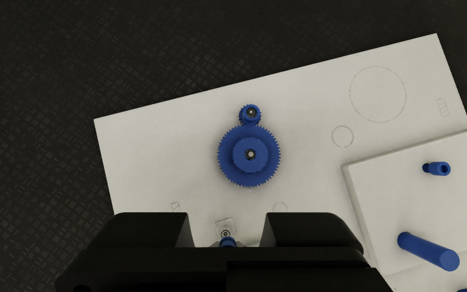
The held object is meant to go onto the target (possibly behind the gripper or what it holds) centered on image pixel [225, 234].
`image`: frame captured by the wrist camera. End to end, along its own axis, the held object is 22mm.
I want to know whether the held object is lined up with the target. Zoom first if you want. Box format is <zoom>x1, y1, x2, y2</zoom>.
<zoom>180, 192, 280, 292</zoom>
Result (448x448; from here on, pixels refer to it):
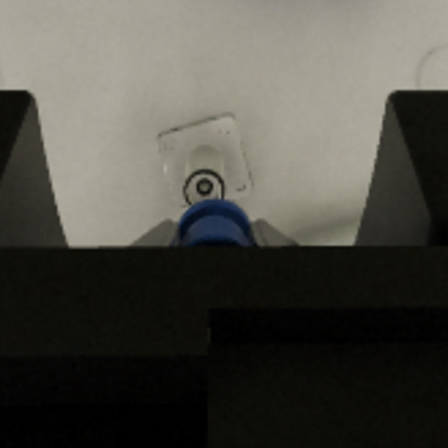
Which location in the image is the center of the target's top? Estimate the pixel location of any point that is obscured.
(204, 191)
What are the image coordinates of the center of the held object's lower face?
(214, 239)
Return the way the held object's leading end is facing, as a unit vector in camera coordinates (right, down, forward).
[-0.03, 0.10, 0.99]
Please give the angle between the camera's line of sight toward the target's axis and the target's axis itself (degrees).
20
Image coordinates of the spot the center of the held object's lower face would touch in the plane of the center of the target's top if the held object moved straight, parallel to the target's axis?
(214, 202)
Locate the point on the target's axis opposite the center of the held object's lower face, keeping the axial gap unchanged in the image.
(203, 227)
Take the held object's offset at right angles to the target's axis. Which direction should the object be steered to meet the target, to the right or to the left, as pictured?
It should be steered to the left.
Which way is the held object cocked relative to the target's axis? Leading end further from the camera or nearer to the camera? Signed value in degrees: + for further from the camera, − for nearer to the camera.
1
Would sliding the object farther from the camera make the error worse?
Yes
